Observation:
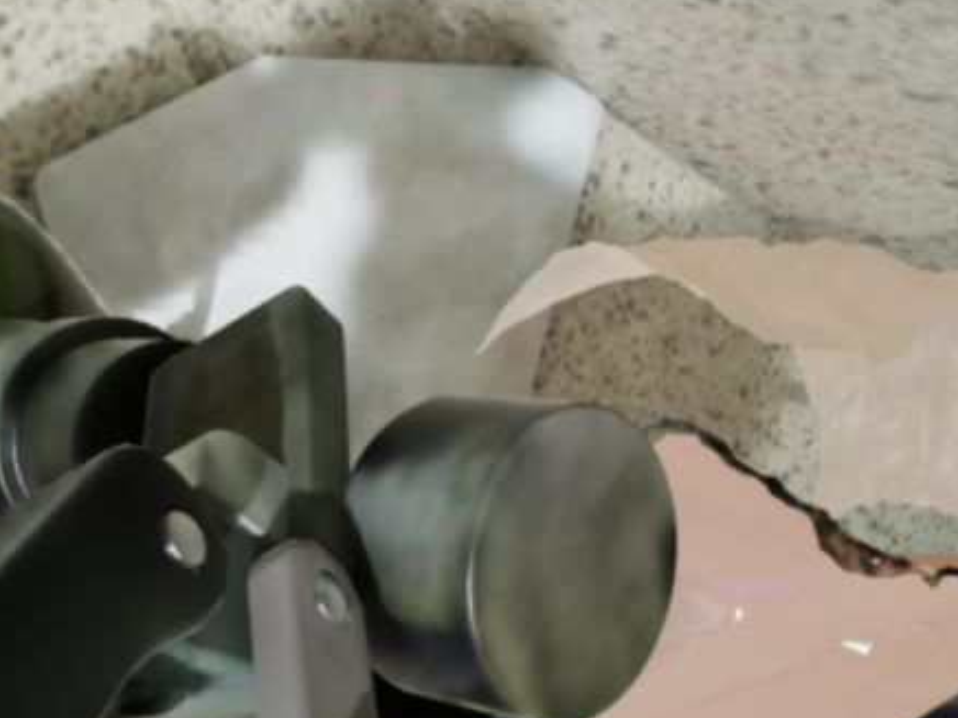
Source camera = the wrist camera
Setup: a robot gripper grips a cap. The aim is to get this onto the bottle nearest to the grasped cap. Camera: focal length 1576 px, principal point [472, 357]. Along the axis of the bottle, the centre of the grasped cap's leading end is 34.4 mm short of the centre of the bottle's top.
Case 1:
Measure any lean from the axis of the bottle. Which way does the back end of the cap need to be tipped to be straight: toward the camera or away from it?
The back end needs to be tipped toward the camera.

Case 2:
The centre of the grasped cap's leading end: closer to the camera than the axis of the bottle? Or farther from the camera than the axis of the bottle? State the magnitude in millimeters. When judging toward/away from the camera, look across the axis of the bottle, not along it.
farther, 13.8 mm
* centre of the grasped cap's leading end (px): [438, 542]
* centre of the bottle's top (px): [177, 447]
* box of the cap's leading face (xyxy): [325, 394, 535, 690]
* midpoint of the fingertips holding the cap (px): [334, 429]
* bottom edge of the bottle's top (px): [158, 555]
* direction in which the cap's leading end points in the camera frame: [-0.72, -0.03, 0.69]
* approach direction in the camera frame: [-0.58, -0.01, 0.81]
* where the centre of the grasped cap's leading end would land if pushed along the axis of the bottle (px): [274, 511]
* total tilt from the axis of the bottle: 11 degrees
